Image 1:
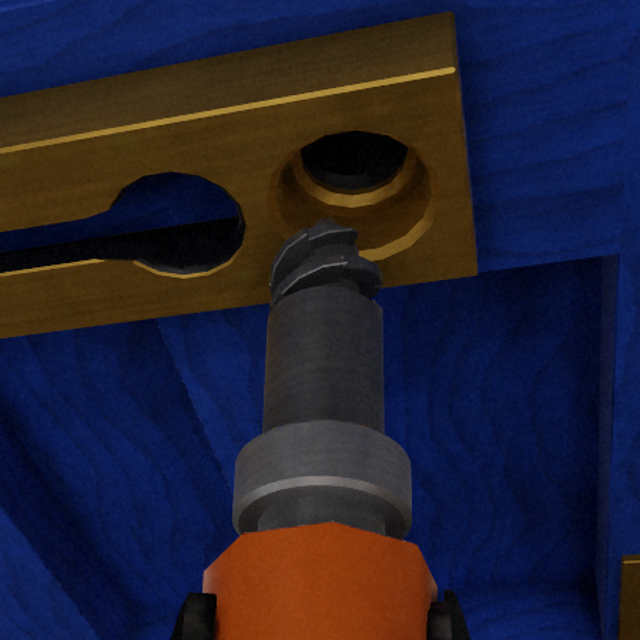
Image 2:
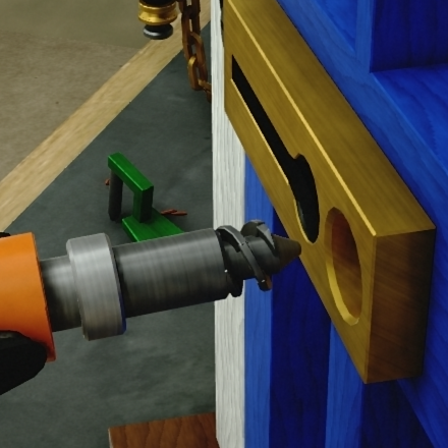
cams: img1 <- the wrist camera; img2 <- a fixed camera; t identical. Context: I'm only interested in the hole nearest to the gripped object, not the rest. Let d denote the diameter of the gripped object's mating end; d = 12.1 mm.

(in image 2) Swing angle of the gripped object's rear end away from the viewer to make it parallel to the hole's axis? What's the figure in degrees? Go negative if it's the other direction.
-2
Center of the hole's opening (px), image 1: [352, 198]
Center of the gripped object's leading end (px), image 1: [326, 223]
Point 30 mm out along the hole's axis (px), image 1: [349, 404]
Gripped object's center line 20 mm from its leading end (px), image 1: [324, 371]
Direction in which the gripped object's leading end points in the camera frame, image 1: [0.06, -0.89, 0.46]
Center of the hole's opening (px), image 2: [344, 265]
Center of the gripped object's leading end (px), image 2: [300, 247]
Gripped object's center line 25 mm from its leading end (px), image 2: [153, 275]
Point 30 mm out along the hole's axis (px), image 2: [167, 290]
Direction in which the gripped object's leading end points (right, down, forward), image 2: [0.98, -0.18, 0.05]
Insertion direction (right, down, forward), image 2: [0.99, -0.13, 0.08]
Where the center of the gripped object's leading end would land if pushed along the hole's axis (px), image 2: [341, 242]
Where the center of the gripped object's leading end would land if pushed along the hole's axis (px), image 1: [328, 180]
